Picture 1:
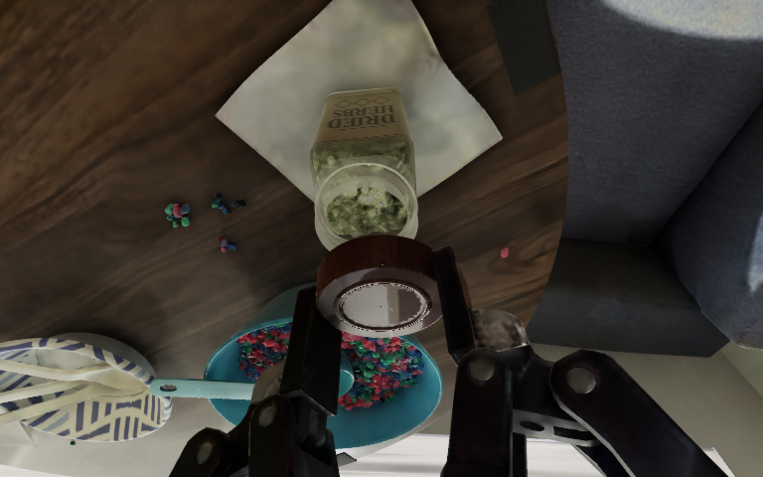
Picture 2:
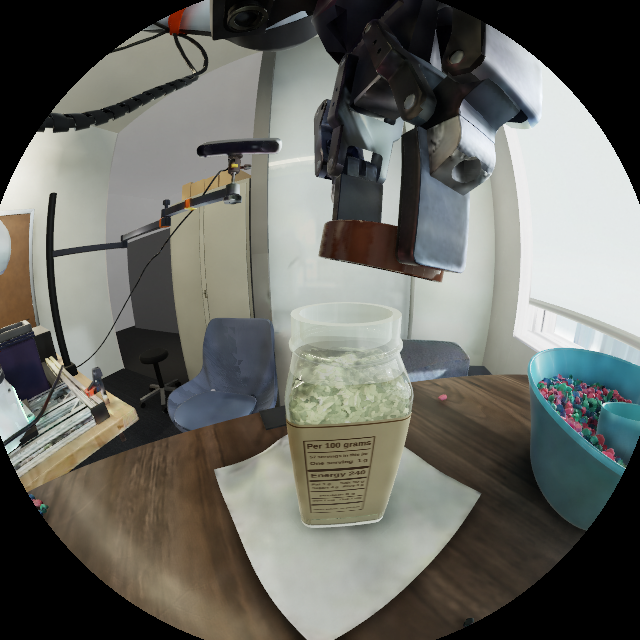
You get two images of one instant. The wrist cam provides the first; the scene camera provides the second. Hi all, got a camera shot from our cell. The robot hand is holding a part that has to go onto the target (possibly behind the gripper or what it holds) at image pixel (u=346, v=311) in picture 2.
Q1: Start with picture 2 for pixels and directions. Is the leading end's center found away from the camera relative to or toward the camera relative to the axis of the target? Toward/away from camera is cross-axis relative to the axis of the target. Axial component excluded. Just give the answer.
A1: Away
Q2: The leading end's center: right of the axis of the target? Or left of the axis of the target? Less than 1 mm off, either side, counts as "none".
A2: Right
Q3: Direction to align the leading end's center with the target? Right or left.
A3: Left
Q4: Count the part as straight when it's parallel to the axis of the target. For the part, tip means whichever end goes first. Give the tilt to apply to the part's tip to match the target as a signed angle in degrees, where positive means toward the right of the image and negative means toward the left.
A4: +11°
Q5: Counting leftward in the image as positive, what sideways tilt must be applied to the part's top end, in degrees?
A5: 11°
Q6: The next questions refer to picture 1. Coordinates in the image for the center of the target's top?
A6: [366, 225]
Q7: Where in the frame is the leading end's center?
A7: [381, 277]
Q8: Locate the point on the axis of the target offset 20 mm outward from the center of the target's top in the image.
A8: [366, 261]
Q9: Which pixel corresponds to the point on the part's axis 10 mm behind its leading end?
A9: [382, 301]
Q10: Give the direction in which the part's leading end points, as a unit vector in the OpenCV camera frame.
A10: [-0.03, -0.74, 0.68]
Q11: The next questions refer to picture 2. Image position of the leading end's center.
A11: [380, 269]
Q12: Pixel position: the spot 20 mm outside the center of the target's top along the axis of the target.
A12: [346, 251]
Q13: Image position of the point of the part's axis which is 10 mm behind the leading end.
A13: [385, 241]
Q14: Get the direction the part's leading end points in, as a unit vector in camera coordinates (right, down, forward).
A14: [-0.16, 0.95, 0.25]
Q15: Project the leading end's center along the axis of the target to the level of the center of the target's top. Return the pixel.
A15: [379, 308]
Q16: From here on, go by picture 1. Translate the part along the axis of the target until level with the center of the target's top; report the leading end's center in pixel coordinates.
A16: [380, 251]
